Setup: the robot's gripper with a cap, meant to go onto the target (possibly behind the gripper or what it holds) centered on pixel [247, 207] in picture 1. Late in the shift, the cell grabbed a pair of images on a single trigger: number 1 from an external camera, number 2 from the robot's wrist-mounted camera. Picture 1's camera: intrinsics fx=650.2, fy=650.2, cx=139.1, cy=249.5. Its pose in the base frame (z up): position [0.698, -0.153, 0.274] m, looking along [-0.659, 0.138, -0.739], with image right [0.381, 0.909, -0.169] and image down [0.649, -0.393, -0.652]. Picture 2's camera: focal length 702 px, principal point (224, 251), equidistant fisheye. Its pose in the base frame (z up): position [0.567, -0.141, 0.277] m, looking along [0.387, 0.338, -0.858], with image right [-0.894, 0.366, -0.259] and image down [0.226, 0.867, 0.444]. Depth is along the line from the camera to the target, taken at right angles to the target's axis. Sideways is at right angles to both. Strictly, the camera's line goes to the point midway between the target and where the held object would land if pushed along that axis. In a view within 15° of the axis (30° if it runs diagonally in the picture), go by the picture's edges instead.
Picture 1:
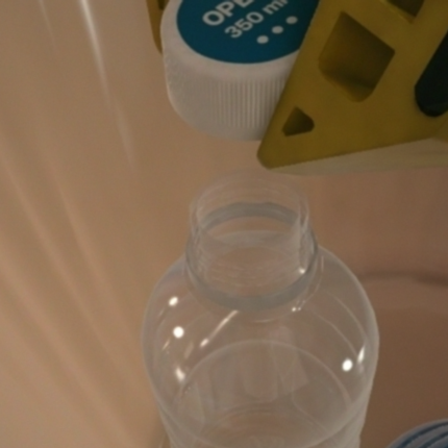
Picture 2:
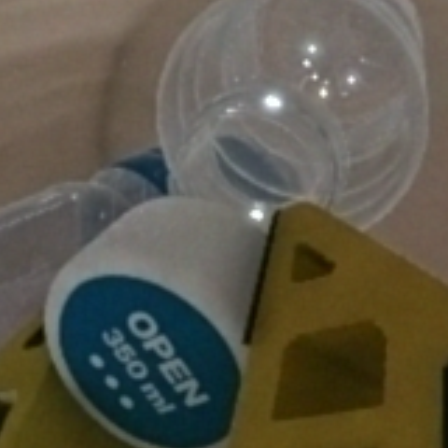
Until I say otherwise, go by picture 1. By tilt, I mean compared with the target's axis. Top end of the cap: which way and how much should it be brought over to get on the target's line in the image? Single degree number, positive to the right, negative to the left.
-2°

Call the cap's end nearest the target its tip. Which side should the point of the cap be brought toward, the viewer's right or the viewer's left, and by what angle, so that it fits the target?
The viewer's right, 2°

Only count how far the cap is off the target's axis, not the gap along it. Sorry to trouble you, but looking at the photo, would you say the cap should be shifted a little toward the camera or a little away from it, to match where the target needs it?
toward

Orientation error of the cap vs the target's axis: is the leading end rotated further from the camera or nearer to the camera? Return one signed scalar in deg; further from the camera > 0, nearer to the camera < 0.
9

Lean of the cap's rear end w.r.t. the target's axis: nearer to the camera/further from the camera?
Nearer

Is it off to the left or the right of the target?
right

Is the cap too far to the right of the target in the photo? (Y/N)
Y
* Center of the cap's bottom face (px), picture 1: (249, 79)
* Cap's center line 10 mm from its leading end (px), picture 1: (249, 35)
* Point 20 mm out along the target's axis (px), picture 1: (243, 135)
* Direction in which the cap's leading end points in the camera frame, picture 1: [0.14, 0.53, 0.83]
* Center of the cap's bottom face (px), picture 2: (200, 304)
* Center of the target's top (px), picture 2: (239, 198)
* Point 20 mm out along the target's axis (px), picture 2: (205, 251)
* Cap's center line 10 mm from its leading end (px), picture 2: (165, 346)
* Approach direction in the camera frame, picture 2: [0.26, -0.44, 0.86]
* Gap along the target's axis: 30.8 mm
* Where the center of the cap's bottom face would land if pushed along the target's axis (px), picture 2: (253, 211)
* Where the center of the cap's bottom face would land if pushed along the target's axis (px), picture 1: (255, 198)
